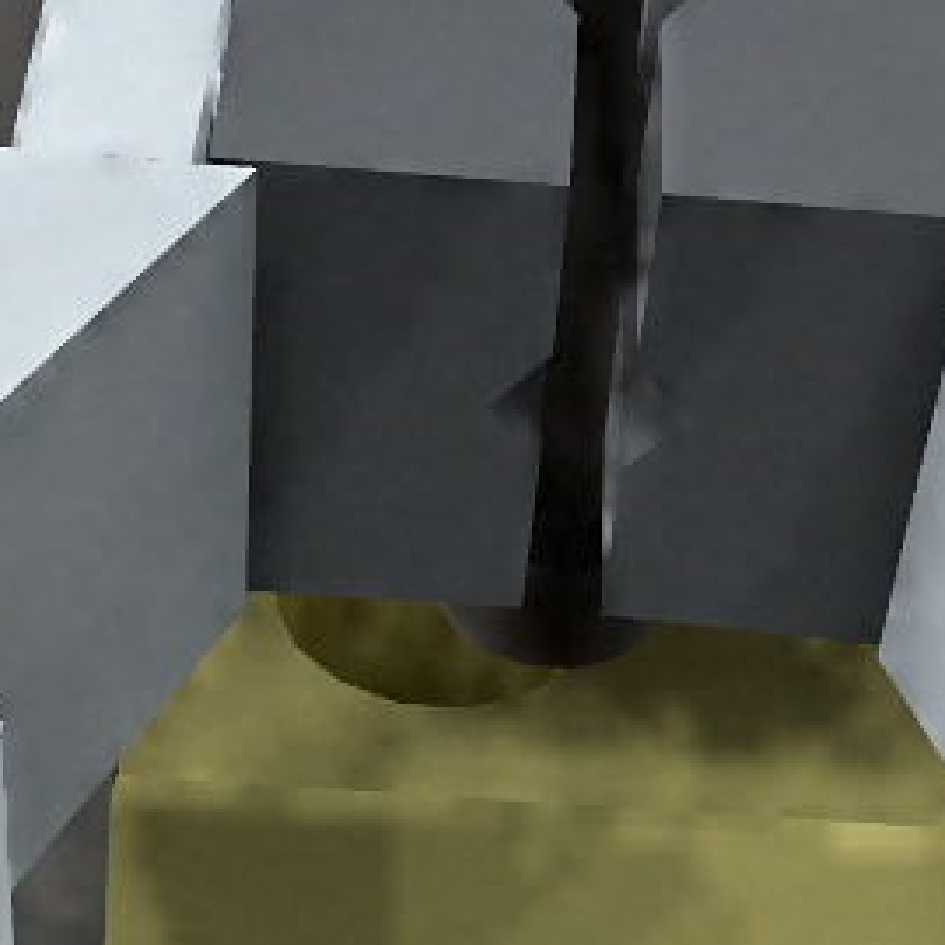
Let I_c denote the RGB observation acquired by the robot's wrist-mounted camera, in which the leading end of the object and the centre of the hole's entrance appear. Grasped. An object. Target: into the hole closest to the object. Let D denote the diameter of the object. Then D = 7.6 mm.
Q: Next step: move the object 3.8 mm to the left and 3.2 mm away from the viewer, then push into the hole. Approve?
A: Yes. It's already straight, so go ahead.
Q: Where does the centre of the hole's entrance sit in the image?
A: (435, 595)
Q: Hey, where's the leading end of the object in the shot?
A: (546, 588)
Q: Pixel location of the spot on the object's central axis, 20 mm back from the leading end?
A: (600, 90)
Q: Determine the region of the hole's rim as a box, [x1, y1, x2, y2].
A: [276, 494, 594, 706]
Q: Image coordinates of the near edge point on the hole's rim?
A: (420, 706)
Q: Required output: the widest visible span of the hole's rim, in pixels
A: 322 px
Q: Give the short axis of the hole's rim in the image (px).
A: 211 px
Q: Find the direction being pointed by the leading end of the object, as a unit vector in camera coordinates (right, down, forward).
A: [-0.07, 0.88, 0.47]
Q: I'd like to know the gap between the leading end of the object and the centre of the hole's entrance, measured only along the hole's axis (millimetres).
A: 3.6 mm
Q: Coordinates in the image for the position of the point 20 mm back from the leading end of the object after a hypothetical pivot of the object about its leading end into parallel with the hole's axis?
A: (605, 82)
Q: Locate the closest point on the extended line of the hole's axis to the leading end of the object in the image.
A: (443, 514)
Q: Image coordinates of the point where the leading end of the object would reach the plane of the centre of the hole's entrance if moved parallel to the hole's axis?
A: (537, 670)
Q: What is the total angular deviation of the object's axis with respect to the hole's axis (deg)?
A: 1°
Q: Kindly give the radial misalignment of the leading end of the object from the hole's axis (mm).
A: 5.0 mm
